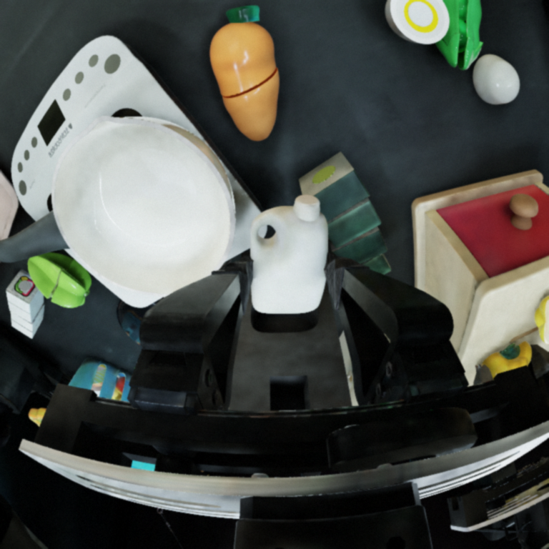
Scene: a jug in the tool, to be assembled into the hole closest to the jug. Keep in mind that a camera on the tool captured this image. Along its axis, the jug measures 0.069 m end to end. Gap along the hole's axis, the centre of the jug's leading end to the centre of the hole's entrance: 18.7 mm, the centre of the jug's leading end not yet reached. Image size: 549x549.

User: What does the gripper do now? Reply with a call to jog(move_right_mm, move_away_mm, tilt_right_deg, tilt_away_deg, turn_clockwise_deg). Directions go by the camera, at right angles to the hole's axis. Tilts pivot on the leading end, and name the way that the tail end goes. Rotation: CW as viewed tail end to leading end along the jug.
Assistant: jog(0.0, 1.8, -1, 2, 0)
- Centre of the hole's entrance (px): (284, 314)
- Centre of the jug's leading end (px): (285, 297)
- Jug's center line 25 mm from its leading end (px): (288, 267)
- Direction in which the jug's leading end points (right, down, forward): [-0.03, 0.72, 0.69]
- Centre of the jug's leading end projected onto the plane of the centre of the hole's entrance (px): (284, 316)
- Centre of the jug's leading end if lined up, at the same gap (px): (285, 295)
